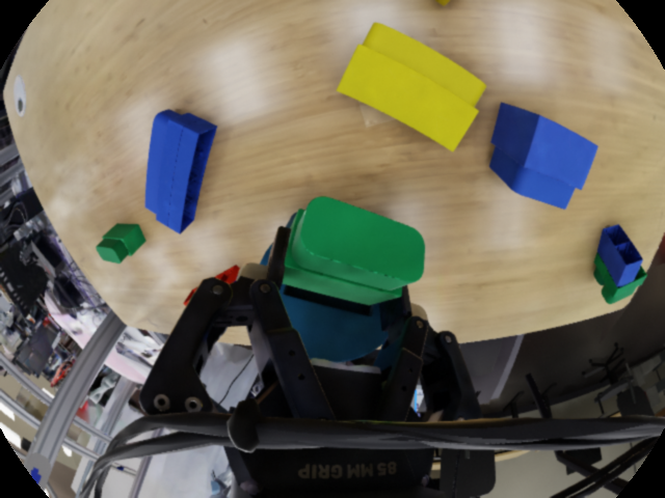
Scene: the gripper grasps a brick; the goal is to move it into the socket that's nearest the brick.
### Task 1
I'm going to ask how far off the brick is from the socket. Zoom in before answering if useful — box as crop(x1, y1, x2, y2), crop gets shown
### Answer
crop(220, 180, 410, 370)
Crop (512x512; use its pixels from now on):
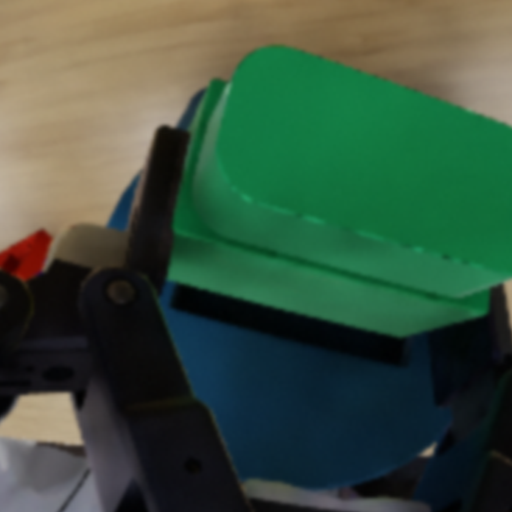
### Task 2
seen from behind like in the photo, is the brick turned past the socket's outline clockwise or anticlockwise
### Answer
anticlockwise
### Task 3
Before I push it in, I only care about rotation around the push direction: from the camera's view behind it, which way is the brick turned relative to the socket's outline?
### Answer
Counterclockwise
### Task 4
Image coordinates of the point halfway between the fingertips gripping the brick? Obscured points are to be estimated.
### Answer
(316, 195)
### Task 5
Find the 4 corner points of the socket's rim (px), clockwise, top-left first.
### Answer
(203, 195), (428, 254), (408, 368), (167, 307)
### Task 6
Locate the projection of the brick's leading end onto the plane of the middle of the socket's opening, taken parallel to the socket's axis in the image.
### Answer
(282, 280)
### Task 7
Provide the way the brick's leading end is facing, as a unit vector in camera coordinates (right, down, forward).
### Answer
[-0.32, 0.31, 0.90]
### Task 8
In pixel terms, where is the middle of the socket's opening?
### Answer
(303, 281)
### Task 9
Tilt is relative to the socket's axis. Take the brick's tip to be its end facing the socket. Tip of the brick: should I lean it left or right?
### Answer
Right.
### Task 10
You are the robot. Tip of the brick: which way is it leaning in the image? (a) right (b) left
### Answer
b
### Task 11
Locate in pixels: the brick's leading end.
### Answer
(292, 245)
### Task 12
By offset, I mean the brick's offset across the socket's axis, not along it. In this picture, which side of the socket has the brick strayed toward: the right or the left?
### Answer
It has strayed toward the left.
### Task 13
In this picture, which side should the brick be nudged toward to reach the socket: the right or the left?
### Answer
It should be nudged toward the right.
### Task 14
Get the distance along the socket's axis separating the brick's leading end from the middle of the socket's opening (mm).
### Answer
27 mm
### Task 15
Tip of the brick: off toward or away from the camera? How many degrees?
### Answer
Away, 3°
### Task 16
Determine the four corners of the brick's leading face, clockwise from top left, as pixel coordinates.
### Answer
(179, 147), (419, 219), (403, 338), (146, 273)
